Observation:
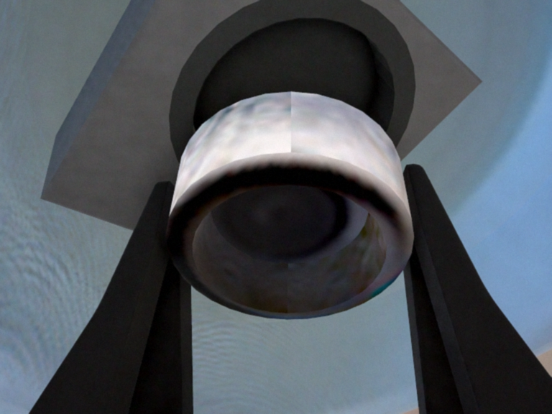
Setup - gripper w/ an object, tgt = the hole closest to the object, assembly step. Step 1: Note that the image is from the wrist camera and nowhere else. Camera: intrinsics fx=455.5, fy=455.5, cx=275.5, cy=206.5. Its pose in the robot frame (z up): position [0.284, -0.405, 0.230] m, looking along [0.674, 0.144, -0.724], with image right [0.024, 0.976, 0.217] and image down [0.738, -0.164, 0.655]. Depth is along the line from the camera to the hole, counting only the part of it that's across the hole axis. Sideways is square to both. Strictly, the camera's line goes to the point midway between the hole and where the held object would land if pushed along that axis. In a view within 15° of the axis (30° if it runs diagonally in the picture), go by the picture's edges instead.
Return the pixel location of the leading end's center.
[289, 191]
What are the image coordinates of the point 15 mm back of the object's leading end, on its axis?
[289, 235]
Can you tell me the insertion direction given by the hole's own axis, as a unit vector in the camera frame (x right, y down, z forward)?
[-0.22, -0.65, 0.72]
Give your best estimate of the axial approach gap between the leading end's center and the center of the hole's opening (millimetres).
19.7
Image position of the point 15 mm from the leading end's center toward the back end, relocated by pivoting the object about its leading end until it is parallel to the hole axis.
[305, 233]
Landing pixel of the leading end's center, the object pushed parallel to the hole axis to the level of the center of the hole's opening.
[272, 147]
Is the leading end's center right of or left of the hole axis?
left
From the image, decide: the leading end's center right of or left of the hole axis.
left
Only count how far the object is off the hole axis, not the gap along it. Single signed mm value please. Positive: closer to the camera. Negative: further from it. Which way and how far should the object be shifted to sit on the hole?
4.4
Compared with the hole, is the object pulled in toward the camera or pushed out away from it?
Pushed out
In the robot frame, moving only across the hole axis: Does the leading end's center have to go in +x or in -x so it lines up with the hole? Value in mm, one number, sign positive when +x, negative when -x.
-7.0
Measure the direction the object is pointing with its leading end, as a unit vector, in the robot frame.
[-0.01, 0.24, -0.97]
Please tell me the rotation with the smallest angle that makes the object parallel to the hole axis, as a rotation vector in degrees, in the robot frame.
[-14, -1, 0]
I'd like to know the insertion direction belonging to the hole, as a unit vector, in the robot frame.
[0.00, 0.00, -1.00]
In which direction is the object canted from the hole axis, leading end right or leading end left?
right
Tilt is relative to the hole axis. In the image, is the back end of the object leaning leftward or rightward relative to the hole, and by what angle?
Leftward, 14°
